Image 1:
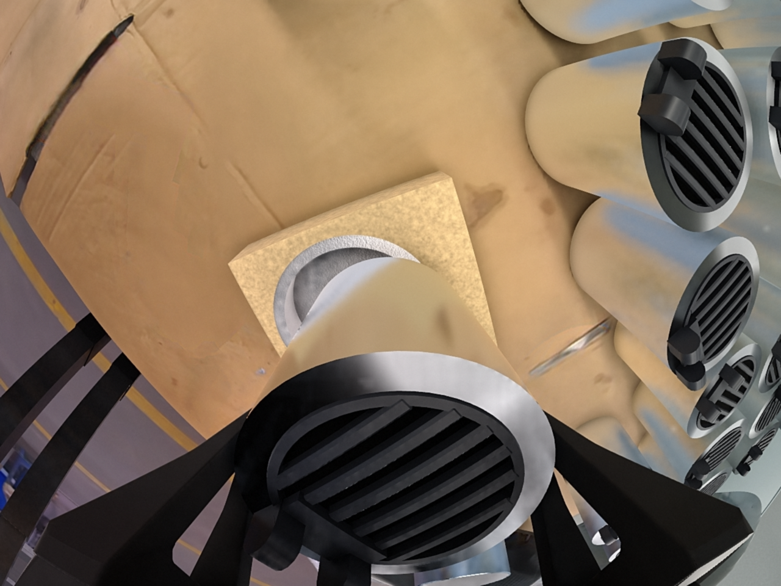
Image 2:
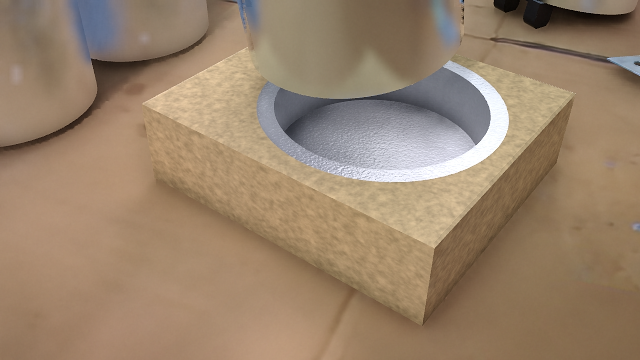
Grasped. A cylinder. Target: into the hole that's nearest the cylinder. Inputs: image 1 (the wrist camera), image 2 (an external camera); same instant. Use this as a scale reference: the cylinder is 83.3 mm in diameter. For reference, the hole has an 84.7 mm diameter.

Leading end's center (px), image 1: (388, 336)
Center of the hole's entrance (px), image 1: (355, 317)
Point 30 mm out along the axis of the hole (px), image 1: (352, 346)
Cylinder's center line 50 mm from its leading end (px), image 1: (390, 385)
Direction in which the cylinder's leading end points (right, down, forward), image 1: [-0.02, -0.27, 0.96]
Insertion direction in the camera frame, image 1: [-0.03, -0.42, 0.91]
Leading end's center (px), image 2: (354, 34)
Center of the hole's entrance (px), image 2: (381, 104)
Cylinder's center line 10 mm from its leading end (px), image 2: (352, 11)
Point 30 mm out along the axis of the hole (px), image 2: (386, 34)
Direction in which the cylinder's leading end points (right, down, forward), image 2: [0.13, 0.72, 0.68]
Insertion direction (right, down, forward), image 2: [-0.01, 0.79, 0.62]
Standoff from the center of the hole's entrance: 22.9 mm
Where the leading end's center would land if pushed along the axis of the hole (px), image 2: (352, 85)
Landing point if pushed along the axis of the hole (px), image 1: (387, 315)
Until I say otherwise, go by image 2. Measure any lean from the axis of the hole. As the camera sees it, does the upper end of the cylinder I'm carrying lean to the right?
No
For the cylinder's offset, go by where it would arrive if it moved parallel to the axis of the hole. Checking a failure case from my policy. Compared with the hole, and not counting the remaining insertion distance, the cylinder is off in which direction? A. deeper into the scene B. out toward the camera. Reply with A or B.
A
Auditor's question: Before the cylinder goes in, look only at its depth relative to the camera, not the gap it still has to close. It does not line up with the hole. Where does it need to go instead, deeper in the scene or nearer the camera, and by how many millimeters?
Nearer the camera, 13.8 mm
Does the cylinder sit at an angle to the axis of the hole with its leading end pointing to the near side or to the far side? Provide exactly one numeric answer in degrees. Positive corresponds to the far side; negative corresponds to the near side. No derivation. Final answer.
6
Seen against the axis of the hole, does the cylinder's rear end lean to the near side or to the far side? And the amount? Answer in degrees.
Near side, 6°
